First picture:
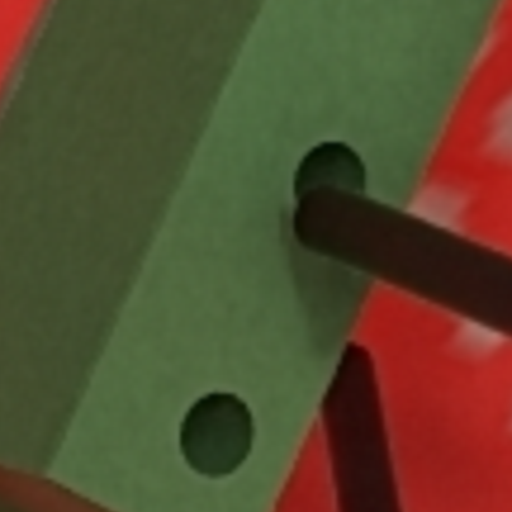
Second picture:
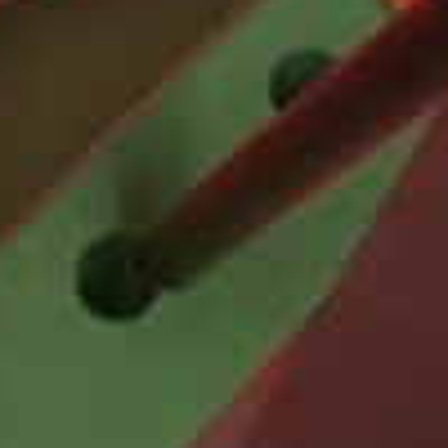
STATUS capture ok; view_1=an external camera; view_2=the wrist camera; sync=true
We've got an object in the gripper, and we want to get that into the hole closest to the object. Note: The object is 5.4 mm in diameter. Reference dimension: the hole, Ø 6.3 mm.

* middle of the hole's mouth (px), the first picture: x=330, y=184
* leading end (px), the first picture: x=322, y=217
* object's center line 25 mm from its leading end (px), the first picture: x=507, y=295
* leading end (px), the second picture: x=168, y=256
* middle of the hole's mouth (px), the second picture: x=118, y=276
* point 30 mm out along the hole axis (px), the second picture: x=230, y=219
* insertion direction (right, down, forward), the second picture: [-0.35, 0.27, 0.90]
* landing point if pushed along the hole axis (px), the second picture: x=158, y=260
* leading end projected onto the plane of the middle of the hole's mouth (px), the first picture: x=302, y=213
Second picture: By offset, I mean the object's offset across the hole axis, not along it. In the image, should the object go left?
Yes
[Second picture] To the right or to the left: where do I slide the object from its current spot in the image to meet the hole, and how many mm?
To the left, 3 mm
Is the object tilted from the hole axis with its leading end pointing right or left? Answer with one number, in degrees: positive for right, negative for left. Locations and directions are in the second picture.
-2
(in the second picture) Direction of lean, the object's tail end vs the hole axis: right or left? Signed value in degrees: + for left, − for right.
-2
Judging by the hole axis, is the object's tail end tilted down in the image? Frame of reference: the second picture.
no
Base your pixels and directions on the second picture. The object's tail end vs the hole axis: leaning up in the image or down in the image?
up
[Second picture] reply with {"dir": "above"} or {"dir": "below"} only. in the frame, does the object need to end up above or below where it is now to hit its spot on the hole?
{"dir": "below"}
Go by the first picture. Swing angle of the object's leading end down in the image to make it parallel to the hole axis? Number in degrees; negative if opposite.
6
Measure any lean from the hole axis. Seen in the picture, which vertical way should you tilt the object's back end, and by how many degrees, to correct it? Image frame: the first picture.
Up, 6°
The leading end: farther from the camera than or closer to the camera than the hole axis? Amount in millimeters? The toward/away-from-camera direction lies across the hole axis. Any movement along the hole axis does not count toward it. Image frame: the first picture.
closer, 2 mm
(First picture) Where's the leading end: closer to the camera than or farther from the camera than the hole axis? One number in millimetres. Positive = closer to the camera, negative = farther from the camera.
2
